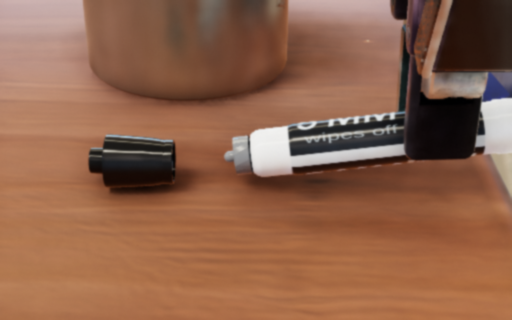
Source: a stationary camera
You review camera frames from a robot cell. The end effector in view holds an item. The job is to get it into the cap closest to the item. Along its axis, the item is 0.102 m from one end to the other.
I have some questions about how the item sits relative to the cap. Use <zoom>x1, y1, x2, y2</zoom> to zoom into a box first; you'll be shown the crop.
<zoom>160, 50, 390, 280</zoom>
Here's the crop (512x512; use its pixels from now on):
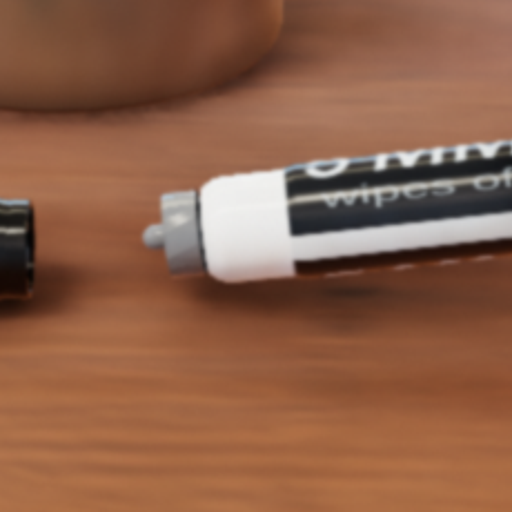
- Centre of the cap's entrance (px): (30, 249)
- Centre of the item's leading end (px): (142, 238)
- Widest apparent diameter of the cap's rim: 89 px
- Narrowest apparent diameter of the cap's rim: 8 px
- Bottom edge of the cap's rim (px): (30, 294)
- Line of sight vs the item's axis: 83°
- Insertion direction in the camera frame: [-1.00, -0.02, -0.02]

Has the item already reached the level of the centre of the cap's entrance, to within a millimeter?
No
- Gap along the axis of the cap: 17.3 mm
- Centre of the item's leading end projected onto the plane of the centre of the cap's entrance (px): (30, 237)

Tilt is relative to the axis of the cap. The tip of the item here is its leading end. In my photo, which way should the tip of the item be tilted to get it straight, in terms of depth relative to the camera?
Toward the camera

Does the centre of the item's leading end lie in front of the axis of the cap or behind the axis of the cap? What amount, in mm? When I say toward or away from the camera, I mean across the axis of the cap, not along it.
Hard to tell from this view: somewhere between 7.0 mm in front and 10.0 mm behind. I'd look again from closer, or from another side.

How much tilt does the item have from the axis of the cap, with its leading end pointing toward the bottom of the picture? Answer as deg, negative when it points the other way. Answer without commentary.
+7
